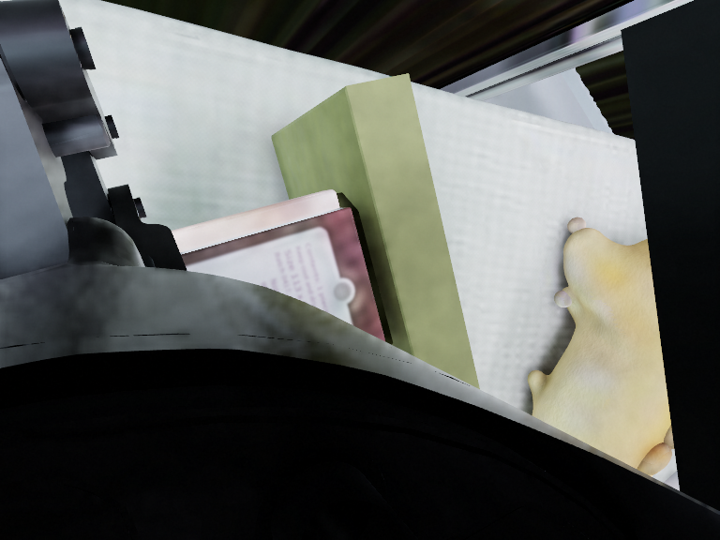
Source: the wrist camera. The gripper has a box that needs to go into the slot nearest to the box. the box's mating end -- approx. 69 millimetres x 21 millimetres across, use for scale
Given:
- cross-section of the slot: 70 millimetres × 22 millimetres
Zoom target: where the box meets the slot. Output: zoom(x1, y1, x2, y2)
zoom(150, 120, 540, 510)
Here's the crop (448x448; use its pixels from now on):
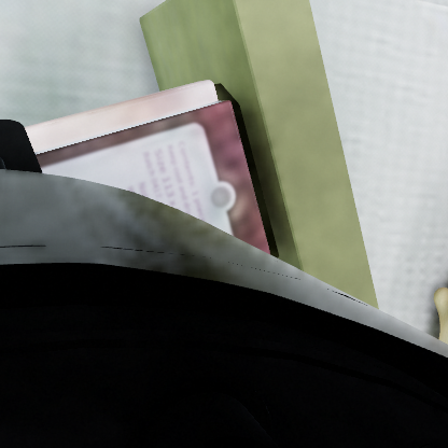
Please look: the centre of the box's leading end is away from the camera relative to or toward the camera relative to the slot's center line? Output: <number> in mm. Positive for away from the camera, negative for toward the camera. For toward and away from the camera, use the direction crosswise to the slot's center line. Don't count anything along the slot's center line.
-13.2
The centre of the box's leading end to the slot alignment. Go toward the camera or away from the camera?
Away
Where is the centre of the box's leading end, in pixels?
(239, 180)
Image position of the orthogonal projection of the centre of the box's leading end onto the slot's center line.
(227, 186)
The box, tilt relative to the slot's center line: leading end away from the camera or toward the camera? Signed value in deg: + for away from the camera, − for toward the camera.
+1
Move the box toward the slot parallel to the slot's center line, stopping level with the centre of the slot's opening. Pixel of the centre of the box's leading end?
(259, 173)
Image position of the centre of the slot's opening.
(246, 179)
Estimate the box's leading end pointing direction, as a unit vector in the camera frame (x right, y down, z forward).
[0.87, -0.31, 0.38]
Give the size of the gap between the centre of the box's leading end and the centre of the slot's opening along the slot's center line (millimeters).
7.7 mm
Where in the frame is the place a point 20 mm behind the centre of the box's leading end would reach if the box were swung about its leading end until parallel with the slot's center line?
(184, 201)
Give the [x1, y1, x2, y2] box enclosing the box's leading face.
[203, 78, 272, 273]
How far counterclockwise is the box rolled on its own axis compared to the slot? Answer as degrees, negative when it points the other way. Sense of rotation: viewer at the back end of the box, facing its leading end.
0
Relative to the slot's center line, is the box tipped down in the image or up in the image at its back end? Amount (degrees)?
0°
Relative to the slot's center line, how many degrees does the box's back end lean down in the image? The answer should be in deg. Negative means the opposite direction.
0
